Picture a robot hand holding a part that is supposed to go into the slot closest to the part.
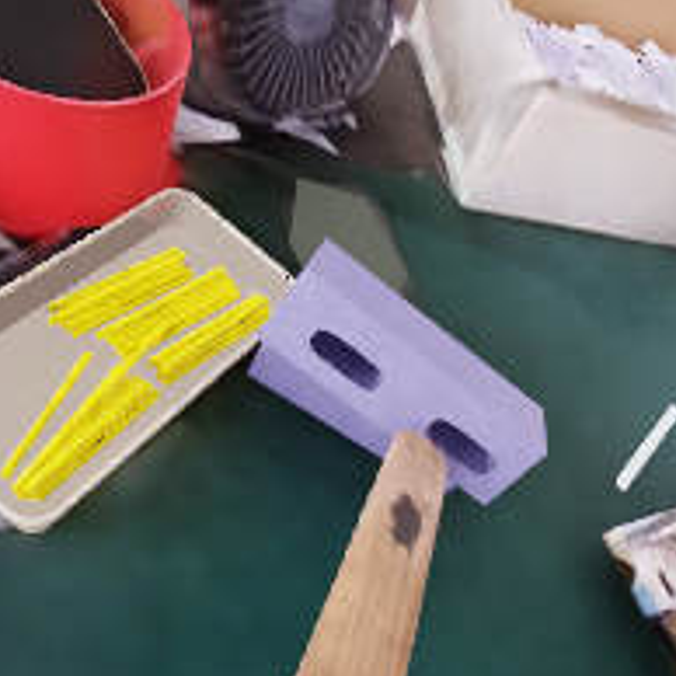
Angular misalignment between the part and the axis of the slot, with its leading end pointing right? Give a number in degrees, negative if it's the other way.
4

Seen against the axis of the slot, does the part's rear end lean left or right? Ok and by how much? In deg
4 degrees left
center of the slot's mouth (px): [462, 447]

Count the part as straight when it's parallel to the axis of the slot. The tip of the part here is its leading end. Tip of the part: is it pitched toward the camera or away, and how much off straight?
Toward, 8°
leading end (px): [425, 440]

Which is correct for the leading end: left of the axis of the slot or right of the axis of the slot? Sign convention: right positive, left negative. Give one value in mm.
-12.5
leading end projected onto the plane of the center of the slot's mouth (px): [425, 439]
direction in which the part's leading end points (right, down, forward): [0.29, -0.65, 0.71]

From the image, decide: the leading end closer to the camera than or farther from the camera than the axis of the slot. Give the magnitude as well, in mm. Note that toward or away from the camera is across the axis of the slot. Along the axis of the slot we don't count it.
1.4 mm closer
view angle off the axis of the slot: 32 degrees
